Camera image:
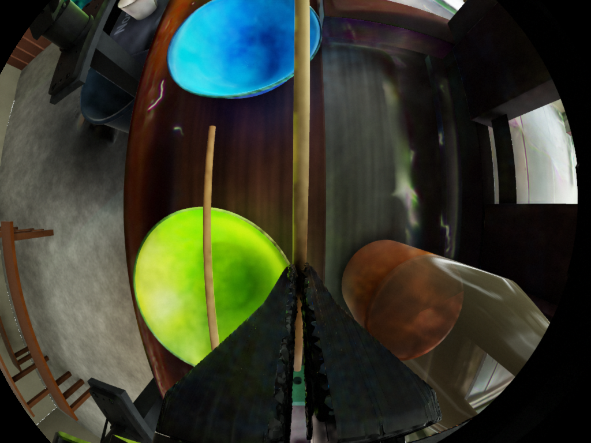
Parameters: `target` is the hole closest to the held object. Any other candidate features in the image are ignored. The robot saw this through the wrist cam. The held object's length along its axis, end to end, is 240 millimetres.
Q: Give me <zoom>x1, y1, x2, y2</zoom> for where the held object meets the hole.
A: <zoom>250, 330, 350, 430</zoom>
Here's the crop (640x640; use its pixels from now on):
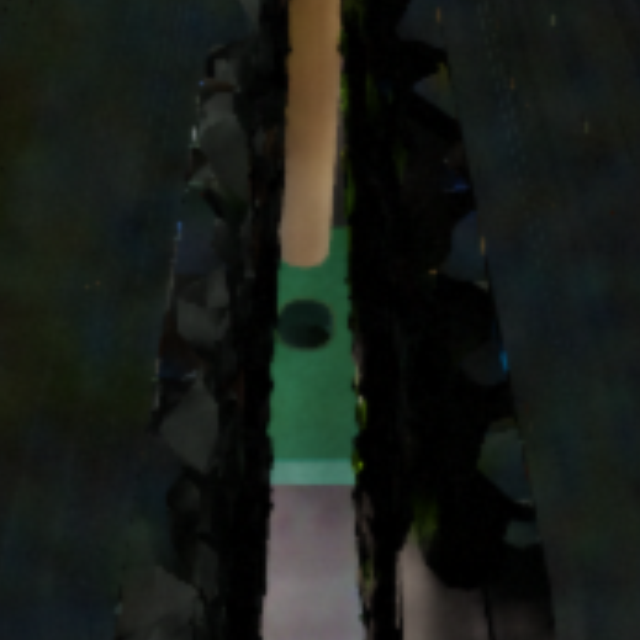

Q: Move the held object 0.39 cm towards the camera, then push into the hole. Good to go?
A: Yes. It's already straight, so go ahead.
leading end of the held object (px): [303, 244]
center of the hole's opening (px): [305, 324]
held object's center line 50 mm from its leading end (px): [308, 60]
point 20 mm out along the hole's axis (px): [306, 274]
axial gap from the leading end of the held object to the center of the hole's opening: 2.11 cm
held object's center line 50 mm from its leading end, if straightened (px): [306, 57]
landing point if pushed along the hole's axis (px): [302, 299]
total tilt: 0°
